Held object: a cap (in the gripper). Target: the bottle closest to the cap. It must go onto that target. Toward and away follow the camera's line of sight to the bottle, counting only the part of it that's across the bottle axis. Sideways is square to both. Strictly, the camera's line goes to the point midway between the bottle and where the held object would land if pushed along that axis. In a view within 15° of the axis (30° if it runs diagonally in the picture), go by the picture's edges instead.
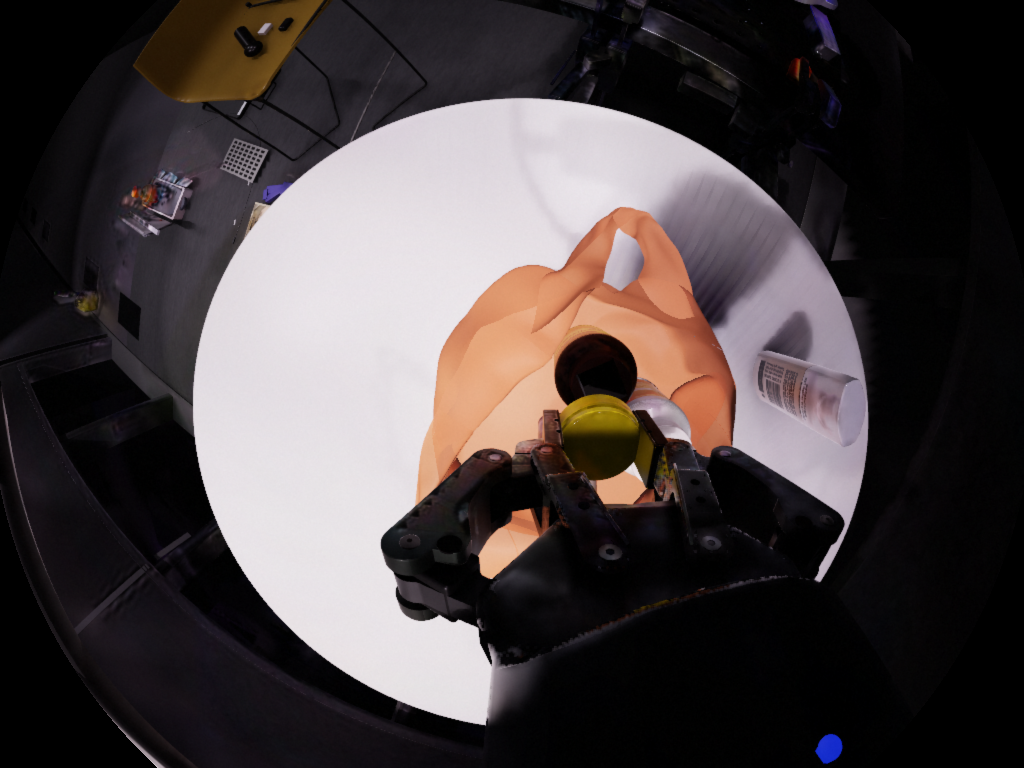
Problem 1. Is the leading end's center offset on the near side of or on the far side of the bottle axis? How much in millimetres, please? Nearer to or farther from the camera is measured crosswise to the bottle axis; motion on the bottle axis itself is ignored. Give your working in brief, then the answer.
Leading end at (595, 431), bottle at (602, 386)
Gap along the axis ≈ 18.5 mm
Pushed straight on, it lands at (591, 419)
Its miss has a component of 25.6 px to the far side
Scale that way ≈ 1.83 px/mm
Offset = 25.6 / 1.83 = 14.0 mm
Answer: 14.0 mm to the far side

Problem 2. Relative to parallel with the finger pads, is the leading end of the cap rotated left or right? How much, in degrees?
0°

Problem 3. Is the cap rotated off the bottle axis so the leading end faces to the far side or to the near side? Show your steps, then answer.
Leading end at (595, 431)
10 mm back along its center line: (598, 443)
If it were straight, that would be at (597, 439)
The difference has a component of 4.2 px to the far side
At about 2.01 px/mm, that's 4.2 / 2.01 = 2.1 mm
Its back end leans asin(2.1 / 10) = 12° that way, so its leading end points to the near side
Answer: Near side
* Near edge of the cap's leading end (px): (580, 398)
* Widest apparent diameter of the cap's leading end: 83 px
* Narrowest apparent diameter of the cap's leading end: 68 px
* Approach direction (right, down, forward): [0.11, -0.23, 0.97]
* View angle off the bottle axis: 16°
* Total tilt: 12°
